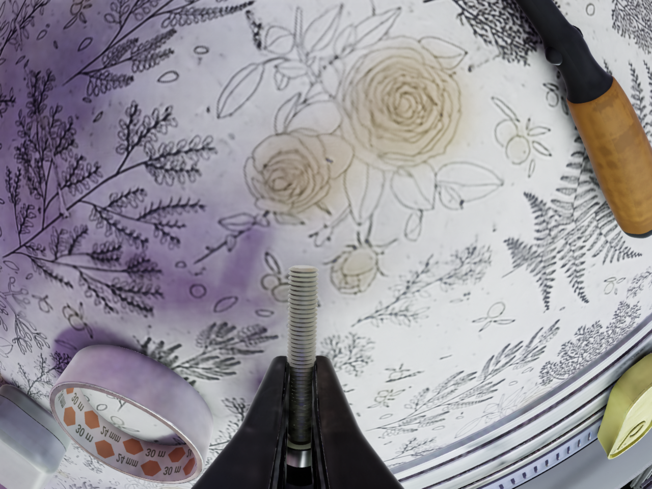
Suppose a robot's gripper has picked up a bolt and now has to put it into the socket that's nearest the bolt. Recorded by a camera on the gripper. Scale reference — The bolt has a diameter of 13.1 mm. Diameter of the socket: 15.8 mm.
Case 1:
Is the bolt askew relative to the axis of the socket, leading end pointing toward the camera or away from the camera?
toward
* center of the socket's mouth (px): (300, 466)
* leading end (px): (300, 456)
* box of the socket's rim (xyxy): [277, 448, 324, 486]
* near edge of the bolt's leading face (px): (300, 468)
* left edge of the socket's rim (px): (277, 465)
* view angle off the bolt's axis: 49.7°
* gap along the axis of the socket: 6.9 mm
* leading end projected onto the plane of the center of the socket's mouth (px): (300, 465)
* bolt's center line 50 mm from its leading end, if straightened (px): (301, 345)
